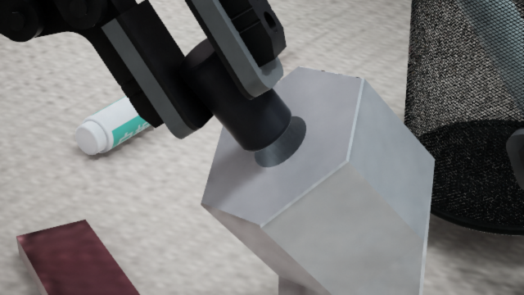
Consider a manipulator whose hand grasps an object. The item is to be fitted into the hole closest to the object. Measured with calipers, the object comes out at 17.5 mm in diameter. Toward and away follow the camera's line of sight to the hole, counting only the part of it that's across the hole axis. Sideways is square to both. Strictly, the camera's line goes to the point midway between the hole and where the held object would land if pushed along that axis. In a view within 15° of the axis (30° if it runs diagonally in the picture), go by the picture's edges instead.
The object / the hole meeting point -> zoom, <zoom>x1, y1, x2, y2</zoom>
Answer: <zoom>150, 20, 360, 230</zoom>
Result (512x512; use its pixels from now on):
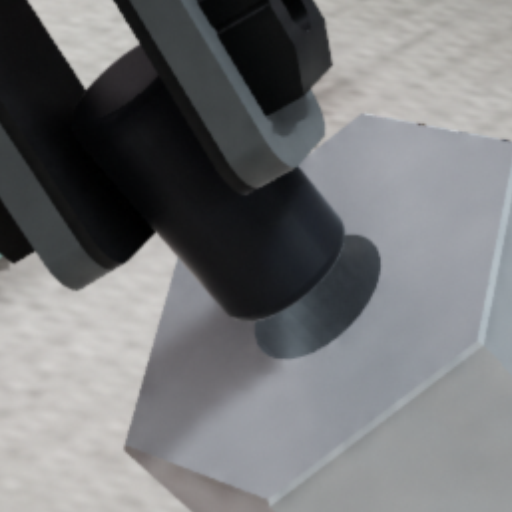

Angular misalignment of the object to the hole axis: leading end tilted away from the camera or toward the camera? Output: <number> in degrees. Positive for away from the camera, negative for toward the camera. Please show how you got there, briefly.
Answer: If it were straight, the object would be seen about 56° from end-on
It's seen about 66° from end-on
Its tail end leans 66 - 56 = 10° away from the camera, so its leading end points toward the camera
So: -10

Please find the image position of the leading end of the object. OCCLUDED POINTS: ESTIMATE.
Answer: (290, 274)

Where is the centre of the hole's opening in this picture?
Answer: (316, 296)

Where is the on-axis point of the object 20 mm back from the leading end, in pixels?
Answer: (188, 152)

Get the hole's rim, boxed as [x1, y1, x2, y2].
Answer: [254, 234, 380, 359]

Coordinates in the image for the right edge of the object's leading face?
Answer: (346, 225)

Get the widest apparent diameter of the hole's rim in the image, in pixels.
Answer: 154 px

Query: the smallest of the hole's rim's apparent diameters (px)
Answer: 86 px

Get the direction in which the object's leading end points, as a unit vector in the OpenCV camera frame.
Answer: [0.59, 0.69, 0.41]

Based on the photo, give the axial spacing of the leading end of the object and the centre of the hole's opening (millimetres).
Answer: 4.9 mm

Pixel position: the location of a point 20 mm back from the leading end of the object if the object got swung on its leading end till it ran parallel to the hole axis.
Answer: (187, 169)

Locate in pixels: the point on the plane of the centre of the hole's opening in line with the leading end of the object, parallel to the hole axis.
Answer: (314, 298)

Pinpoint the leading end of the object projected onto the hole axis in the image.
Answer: (292, 271)
